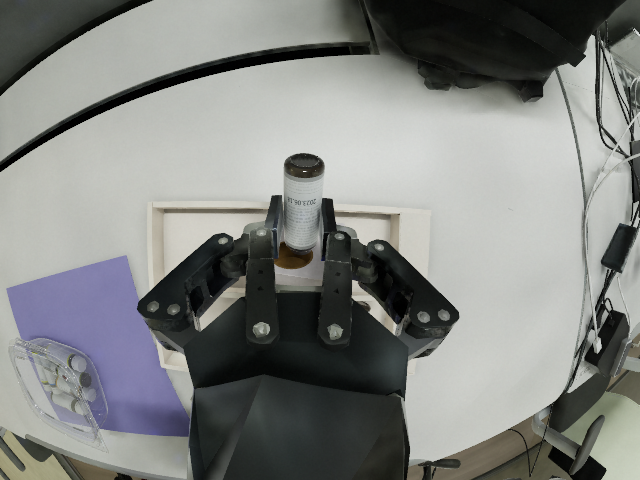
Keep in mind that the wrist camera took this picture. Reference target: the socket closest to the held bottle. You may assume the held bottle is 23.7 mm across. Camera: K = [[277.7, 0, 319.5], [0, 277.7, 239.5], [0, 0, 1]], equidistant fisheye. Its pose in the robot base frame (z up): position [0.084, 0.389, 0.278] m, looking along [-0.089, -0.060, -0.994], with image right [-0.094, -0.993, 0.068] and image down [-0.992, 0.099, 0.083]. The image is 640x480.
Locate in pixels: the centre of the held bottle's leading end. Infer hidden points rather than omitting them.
(300,246)

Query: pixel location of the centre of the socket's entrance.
(291,254)

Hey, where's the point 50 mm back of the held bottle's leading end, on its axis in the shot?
(303,188)

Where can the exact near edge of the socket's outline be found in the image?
(290,267)

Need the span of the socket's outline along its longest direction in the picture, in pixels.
40 px

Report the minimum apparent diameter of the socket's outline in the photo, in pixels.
26 px

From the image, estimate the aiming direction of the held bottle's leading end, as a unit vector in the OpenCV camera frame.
[-0.07, 0.72, 0.69]

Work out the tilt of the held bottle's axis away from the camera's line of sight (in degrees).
45 degrees

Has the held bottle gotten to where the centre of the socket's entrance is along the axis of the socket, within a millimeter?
no

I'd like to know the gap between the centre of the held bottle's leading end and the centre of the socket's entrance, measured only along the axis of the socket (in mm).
7 mm

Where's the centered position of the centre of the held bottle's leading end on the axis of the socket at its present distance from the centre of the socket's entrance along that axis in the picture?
(291,246)

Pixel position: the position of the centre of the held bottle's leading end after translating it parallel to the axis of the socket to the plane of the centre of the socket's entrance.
(300,254)

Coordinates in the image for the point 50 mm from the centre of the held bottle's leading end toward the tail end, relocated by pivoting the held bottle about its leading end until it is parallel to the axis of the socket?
(303,184)

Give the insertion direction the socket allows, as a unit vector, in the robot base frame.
[-0.83, 0.11, -0.55]

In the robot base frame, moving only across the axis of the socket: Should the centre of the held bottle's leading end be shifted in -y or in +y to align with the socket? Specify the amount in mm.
+y, 7 mm

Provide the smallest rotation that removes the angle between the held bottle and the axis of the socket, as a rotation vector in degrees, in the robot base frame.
[1, 6, 0]

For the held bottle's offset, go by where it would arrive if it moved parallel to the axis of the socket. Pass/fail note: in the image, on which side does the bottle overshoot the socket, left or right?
Right

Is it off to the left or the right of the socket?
right

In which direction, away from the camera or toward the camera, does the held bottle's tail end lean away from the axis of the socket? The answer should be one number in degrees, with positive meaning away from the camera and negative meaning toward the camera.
-6
